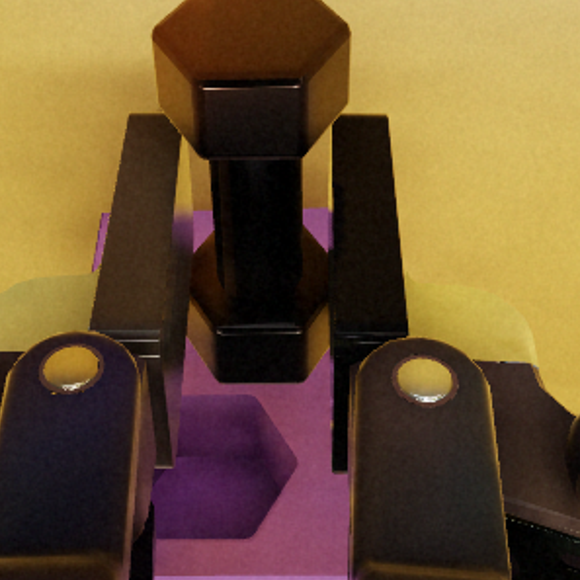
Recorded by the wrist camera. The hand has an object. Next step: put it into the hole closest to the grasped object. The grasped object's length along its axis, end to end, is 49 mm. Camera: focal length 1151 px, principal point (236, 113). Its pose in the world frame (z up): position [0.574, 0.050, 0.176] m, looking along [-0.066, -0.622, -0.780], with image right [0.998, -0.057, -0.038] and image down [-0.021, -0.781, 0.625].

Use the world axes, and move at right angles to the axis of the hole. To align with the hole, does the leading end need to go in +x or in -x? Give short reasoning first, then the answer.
Move right ≈ -9.5 mm, along [0.99, 0.00, -0.12]
Move away from the camera ≈ 0.5 mm, along [-0.12, 0.00, -0.99]
x: -9.5 × 0.99 + 0.5 × -0.12 = -9.5 mm
So: -x
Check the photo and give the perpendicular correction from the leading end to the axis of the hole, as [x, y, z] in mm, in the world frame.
[-9.5, 0.0, 0.6]
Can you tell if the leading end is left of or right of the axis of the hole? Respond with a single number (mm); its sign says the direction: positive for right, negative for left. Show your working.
Leading end at (262, 332), hole at (205, 463)
Gap along the axis ≈ 28.4 mm
Pushed straight in, it lands at (270, 459)
Its miss has a component of 64.5 px right
Scale that way ≈ 6.76 px/mm
Offset = 64.5 / 6.76 = 9.5 mm
So: 9.5
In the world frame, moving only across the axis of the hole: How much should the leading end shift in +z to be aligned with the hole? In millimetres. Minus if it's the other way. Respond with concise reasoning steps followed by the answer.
Move right ≈ -9.5 mm, along [0.99, 0.00, -0.12]
Move away from the camera ≈ 0.5 mm, along [-0.12, 0.00, -0.99]
z: -9.5 × -0.12 + 0.5 × -0.99 = 0.6 mm
So: 0.6
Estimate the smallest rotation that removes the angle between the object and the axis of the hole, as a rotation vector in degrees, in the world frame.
[0, 0, 1]
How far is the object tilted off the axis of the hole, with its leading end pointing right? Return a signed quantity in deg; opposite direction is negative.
-1
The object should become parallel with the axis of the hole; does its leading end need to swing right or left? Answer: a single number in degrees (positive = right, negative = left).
1
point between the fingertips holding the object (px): (260, 175)
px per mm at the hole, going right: 6.8
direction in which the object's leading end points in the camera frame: [0.04, 0.78, 0.62]
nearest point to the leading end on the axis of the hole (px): (190, 336)
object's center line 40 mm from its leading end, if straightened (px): (246, 94)
